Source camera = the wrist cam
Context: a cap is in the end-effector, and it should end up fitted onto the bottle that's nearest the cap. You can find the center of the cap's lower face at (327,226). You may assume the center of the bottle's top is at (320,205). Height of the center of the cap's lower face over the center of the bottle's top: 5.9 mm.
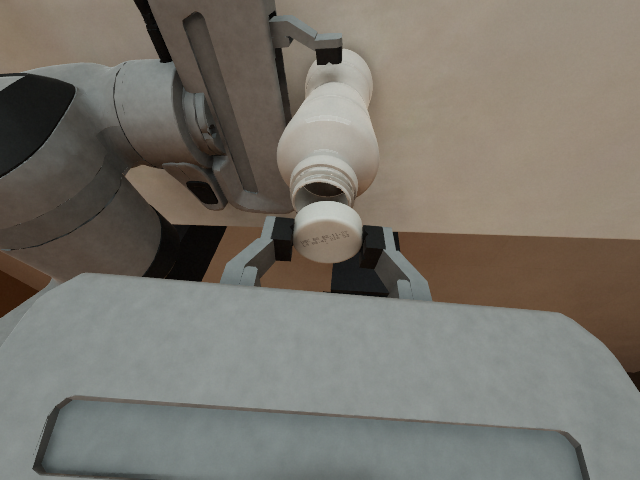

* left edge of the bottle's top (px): (291,201)
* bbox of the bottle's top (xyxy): [291, 180, 351, 225]
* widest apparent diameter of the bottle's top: 60 px
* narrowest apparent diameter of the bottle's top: 45 px
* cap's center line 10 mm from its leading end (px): (327,239)
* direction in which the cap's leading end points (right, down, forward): [0.05, -0.75, 0.66]
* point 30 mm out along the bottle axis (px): (314,247)
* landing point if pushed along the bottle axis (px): (328,219)

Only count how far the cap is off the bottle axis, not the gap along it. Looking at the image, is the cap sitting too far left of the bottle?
No

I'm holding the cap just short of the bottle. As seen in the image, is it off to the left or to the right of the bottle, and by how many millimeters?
To the right, 5 mm

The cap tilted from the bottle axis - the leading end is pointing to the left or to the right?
left

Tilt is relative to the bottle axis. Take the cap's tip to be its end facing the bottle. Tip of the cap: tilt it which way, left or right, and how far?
3° to the right

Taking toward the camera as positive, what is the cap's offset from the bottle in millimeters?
-10 mm

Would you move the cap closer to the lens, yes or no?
Yes
